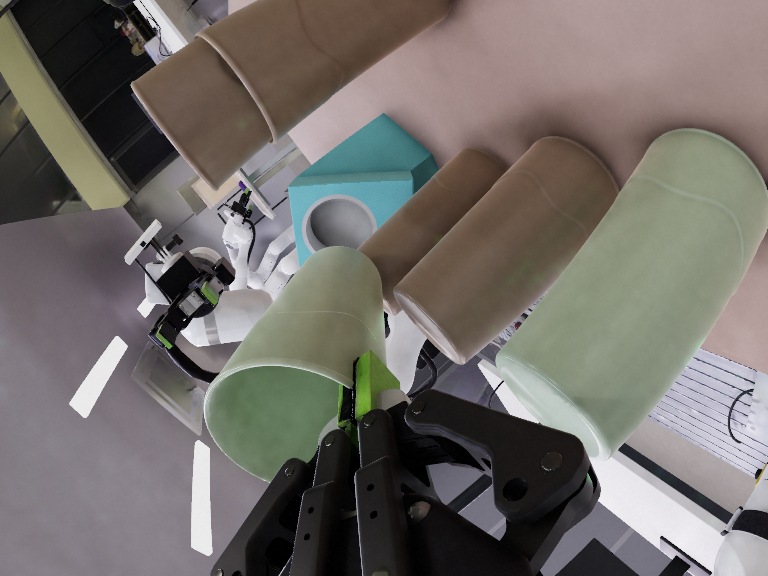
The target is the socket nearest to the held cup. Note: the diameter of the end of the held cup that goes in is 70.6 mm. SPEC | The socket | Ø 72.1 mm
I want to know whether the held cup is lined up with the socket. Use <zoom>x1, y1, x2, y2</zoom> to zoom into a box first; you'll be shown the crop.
<zoom>160, 110, 530, 480</zoom>
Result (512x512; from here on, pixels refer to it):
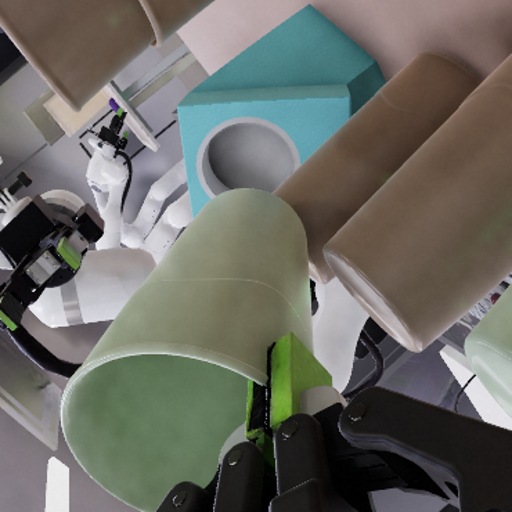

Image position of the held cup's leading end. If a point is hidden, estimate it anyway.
(249, 241)

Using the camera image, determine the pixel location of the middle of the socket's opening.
(248, 167)

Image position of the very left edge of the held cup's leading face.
(193, 228)

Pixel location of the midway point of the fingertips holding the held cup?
(290, 366)

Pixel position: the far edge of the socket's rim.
(239, 208)

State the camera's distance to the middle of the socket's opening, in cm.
41.4 cm

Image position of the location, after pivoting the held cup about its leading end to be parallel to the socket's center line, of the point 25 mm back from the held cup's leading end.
(245, 264)

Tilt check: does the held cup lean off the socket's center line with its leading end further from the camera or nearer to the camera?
further

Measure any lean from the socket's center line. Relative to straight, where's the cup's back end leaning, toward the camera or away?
It's leaning toward the camera.

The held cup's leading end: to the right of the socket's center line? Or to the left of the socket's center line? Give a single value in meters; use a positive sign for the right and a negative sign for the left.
0.0113

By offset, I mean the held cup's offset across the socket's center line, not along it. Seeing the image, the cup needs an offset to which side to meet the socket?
The left
